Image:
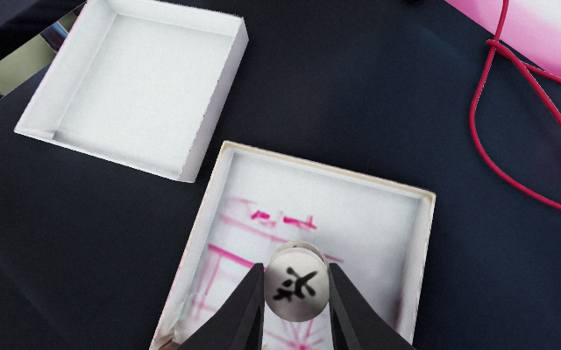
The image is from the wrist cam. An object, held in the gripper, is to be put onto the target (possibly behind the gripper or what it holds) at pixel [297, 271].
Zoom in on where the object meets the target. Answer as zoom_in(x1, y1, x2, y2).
zoom_in(250, 220, 380, 350)
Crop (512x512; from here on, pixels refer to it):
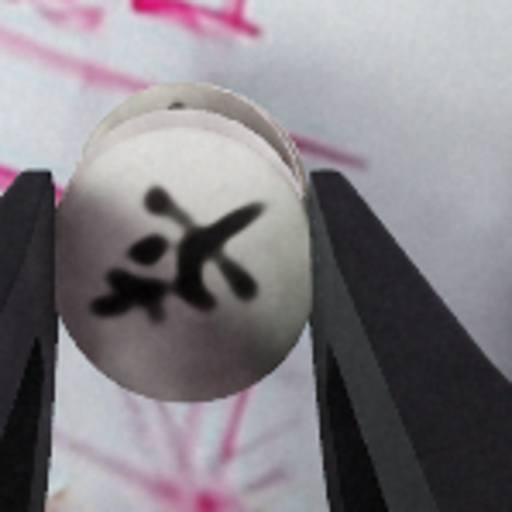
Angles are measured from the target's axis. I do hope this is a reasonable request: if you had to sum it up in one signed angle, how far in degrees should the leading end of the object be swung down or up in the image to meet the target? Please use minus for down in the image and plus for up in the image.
-10.3°
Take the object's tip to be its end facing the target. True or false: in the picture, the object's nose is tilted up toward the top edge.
True
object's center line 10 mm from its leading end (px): (182, 264)
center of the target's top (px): (185, 203)
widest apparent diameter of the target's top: 250 px
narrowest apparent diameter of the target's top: 233 px
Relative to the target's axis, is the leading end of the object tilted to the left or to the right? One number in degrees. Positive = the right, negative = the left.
-1.6
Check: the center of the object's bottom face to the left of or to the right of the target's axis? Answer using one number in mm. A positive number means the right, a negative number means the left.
0
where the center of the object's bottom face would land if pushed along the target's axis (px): (184, 226)
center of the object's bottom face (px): (183, 232)
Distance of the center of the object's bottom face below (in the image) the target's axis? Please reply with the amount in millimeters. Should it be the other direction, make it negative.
2
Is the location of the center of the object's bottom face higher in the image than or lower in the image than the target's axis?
lower
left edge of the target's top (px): (68, 202)
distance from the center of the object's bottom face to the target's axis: 2 mm
